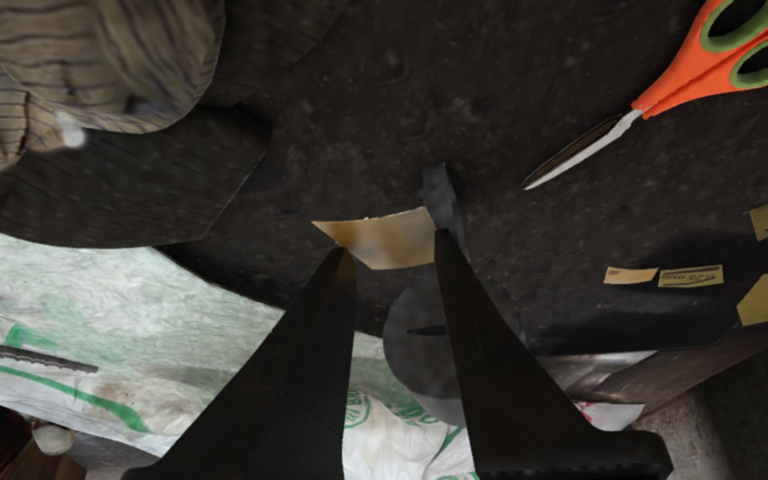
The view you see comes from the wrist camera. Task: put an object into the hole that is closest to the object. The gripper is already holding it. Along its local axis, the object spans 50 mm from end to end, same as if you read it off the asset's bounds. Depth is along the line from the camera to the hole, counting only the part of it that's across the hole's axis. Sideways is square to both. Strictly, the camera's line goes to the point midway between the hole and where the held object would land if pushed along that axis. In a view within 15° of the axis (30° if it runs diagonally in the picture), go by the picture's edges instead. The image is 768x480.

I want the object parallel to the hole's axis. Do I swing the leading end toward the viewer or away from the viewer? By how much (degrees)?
Toward, 16°

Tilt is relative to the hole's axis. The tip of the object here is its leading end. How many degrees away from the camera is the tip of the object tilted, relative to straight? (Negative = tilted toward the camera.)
16°

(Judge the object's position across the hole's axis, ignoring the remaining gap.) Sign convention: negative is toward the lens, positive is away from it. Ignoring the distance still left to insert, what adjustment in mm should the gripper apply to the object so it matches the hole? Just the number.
-16.9

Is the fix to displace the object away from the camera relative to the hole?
No
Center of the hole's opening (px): [448, 329]
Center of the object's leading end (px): [411, 264]
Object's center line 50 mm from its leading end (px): [356, 215]
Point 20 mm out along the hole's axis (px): [434, 303]
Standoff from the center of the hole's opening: 21.3 mm
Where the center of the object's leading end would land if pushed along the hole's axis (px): [427, 294]
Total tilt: 17°
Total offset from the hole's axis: 16.9 mm
